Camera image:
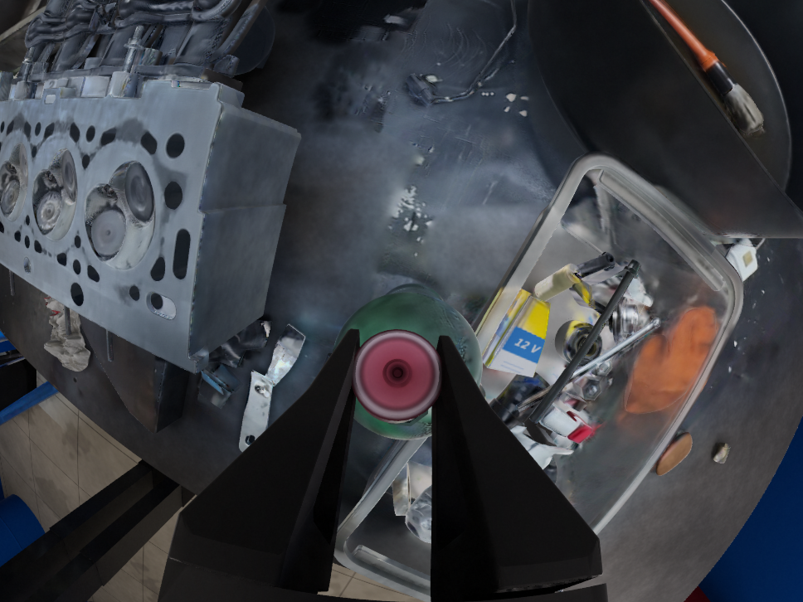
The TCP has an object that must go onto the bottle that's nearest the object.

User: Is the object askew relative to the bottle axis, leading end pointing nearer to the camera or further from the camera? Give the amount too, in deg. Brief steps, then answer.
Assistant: Leading end at x=395, y=383
20 mm back along its center line: x=397, y=373
If it were straight, that would be at x=390, y=405
The difference has a component of 30.4 px nearer to the camera
At about 3.52 px/mm, that's 30.4 / 3.52 = 8.6 mm
Its rear end leans asin(8.6 / 20) = 25° that way, so its leading end points further from the camera
Final answer: Further, 25°
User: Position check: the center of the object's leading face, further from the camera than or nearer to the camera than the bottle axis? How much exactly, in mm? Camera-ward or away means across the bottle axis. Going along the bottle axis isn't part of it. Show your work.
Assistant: Leading end at x=395, y=383, bottle at x=402, y=401
Gap along the axis ≈ 10.8 mm
Pushed straight on, it lands at x=397, y=374
Its miss has a component of 25.8 px nearer to the camera
Scale that way ≈ 2.69 px/mm
Offset = 25.8 / 2.69 = 9.6 mm
Final answer: Nearer, 9.6 mm
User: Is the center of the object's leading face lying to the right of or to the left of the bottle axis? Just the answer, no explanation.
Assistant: Left
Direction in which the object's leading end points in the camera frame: [-0.01, 0.32, 0.95]
